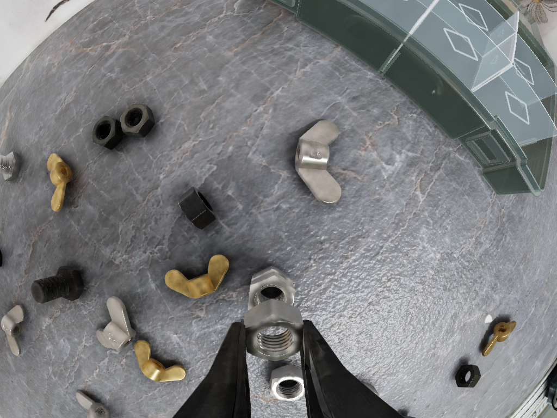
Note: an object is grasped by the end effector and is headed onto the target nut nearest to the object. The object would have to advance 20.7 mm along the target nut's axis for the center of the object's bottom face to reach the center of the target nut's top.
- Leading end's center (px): [273, 321]
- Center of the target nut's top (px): [271, 300]
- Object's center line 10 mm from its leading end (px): [274, 336]
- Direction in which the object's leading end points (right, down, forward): [-0.07, -0.24, 0.97]
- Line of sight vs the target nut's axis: 18.2°
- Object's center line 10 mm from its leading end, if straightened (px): [273, 331]
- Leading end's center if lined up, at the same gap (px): [272, 315]
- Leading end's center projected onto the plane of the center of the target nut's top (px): [272, 306]

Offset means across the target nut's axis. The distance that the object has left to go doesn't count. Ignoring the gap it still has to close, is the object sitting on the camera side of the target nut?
No

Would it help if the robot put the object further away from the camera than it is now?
No

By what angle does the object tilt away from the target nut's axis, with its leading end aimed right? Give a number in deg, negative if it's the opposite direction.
-0.8

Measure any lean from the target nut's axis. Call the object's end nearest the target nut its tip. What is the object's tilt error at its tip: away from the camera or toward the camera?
The tip is off by 16.7° toward the camera.

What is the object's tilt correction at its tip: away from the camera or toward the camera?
The tip needs 16.7° away from the camera.
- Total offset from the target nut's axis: 0.3 cm
